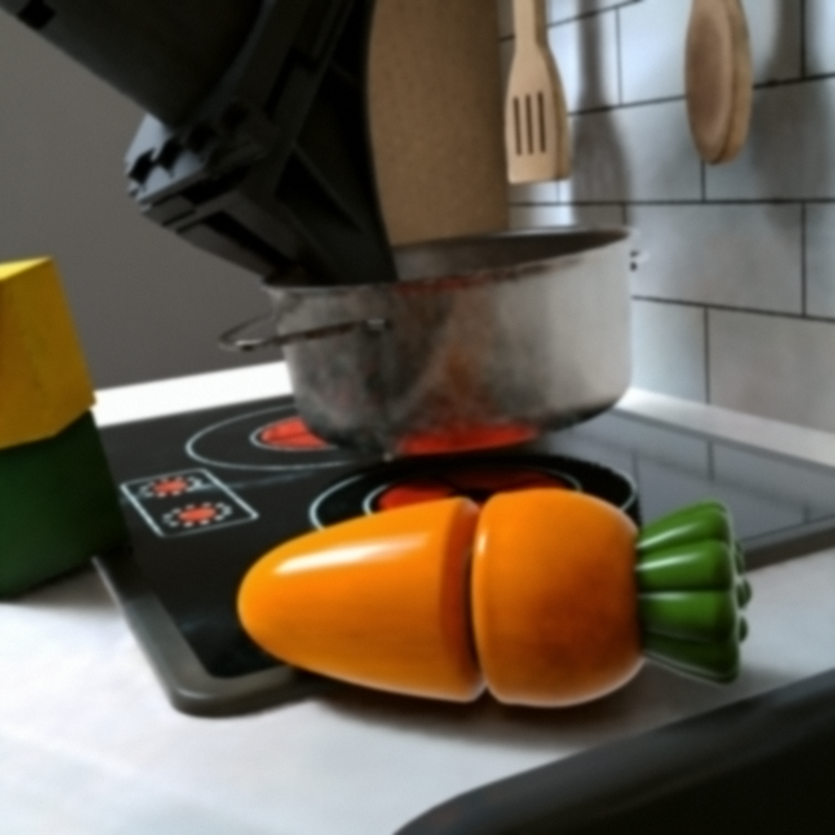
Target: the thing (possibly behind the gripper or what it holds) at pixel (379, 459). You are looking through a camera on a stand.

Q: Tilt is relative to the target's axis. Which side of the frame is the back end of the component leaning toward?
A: Left

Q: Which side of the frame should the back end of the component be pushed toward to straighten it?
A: Right

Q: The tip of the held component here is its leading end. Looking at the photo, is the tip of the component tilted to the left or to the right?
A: To the right.

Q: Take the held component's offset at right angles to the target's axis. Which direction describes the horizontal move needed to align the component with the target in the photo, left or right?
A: Left

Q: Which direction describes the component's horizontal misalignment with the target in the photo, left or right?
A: Right

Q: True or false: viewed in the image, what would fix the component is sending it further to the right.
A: False

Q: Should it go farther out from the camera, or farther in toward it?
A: Farther in toward the camera, 5.8 mm.
